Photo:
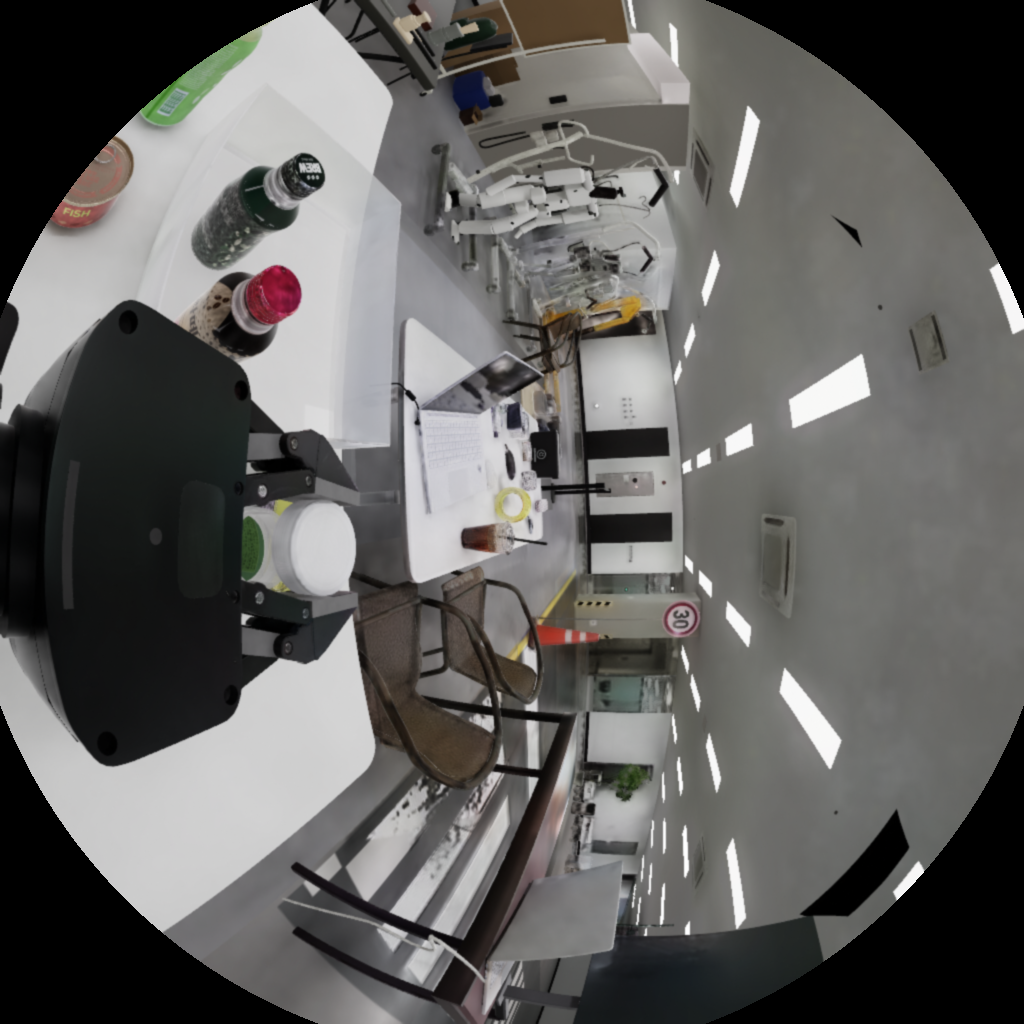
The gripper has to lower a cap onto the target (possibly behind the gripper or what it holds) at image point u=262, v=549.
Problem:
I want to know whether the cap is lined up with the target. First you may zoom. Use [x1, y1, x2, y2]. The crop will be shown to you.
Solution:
[190, 500, 350, 660]
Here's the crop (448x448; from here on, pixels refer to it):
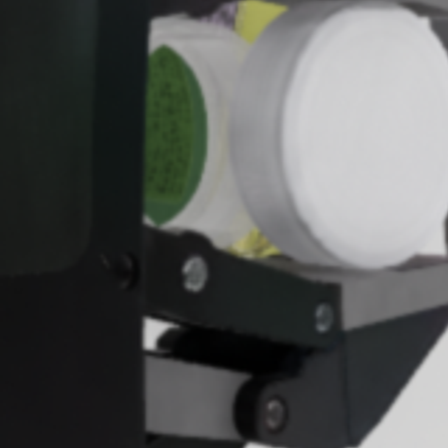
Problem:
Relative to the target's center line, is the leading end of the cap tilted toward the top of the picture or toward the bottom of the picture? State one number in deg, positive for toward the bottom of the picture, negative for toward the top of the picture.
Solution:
0
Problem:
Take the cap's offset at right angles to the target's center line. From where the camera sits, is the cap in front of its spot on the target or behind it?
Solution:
behind
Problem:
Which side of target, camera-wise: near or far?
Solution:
Far.
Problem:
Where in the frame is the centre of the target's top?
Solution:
[203, 137]
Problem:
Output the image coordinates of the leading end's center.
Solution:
[328, 132]
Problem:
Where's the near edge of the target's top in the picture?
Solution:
[108, 133]
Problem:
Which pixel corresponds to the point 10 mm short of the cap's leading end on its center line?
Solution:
[374, 134]
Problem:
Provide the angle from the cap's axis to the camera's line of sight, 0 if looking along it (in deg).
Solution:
43°
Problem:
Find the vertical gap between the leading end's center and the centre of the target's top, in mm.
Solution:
18.2 mm
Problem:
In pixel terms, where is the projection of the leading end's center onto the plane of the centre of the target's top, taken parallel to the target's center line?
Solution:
[256, 129]
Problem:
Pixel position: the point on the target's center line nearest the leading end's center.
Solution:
[273, 141]
